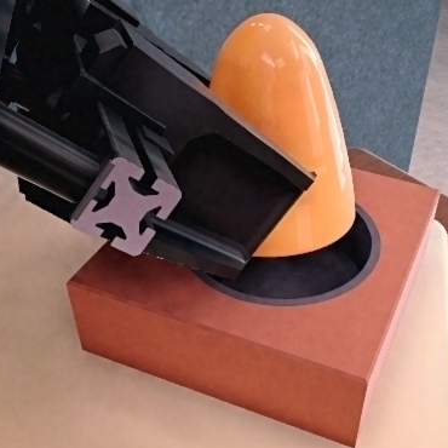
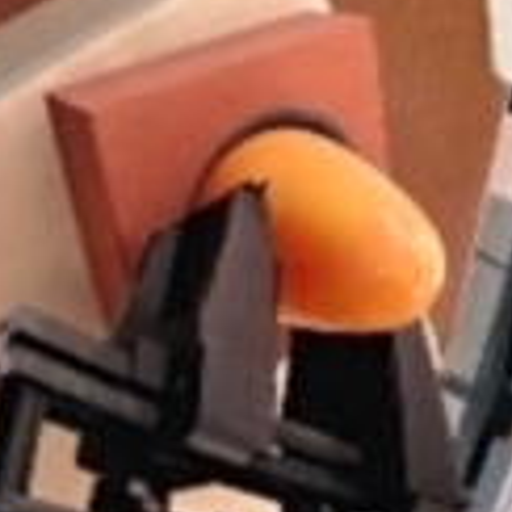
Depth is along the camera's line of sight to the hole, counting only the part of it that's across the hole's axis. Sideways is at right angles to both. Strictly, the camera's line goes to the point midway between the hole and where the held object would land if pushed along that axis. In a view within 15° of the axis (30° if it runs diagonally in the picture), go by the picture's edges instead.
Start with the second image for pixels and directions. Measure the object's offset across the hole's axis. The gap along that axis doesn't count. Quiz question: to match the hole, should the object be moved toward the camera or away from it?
Away from it
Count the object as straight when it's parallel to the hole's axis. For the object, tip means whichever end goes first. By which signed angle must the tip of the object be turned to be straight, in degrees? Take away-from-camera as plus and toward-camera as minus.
-9°
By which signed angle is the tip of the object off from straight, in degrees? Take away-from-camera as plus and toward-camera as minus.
+9°
